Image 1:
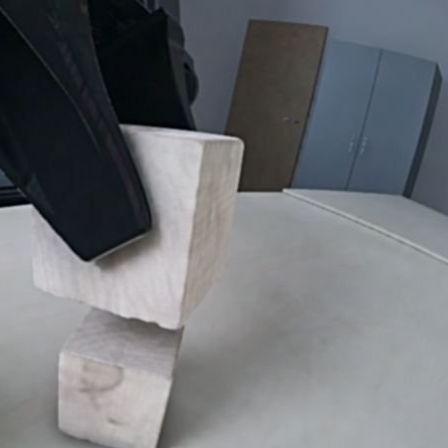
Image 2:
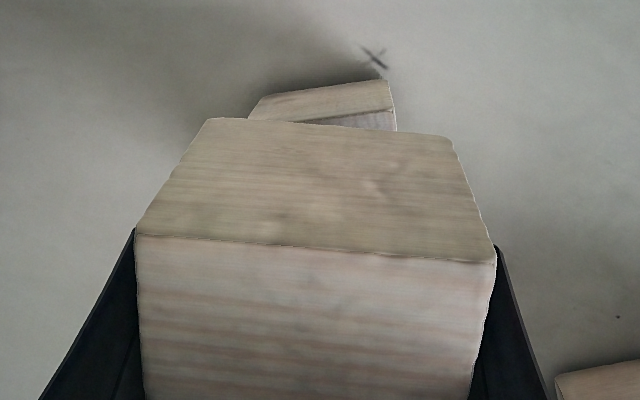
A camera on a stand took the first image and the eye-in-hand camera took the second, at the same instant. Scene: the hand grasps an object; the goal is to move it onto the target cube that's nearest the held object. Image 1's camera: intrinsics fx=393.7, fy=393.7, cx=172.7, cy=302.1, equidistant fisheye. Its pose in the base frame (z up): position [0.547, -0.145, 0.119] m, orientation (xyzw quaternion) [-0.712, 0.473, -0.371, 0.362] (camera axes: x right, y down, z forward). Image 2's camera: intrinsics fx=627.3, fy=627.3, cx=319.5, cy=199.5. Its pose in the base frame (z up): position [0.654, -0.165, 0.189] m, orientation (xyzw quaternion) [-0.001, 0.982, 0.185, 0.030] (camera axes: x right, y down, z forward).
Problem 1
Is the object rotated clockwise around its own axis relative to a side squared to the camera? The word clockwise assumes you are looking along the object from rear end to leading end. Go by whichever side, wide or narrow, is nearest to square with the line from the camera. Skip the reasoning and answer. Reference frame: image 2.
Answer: no
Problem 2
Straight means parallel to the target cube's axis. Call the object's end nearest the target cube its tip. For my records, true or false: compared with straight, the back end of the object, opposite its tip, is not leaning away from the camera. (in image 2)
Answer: False
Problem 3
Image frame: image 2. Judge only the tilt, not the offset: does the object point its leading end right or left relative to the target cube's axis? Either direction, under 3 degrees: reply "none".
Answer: none
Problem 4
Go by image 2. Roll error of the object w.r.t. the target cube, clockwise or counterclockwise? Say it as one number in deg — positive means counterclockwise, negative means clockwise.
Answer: -13
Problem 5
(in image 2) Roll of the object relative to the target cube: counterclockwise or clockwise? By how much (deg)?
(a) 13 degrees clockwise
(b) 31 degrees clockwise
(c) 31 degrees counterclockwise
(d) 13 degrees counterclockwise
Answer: a
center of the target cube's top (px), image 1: (128, 334)
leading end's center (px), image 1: (136, 279)
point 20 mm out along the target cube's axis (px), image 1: (136, 285)
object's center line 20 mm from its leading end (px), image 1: (140, 222)
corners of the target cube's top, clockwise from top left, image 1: (94, 299), (186, 320), (173, 379), (58, 350)
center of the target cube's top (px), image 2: (326, 192)
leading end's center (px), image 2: (321, 229)
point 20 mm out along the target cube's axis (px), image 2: (322, 224)
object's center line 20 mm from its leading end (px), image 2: (315, 279)
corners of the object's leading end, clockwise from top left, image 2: (208, 113), (452, 134), (419, 328), (210, 309)
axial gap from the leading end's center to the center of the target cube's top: 21.7 mm
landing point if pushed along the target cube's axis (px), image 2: (326, 193)
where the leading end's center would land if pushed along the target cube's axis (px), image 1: (127, 333)
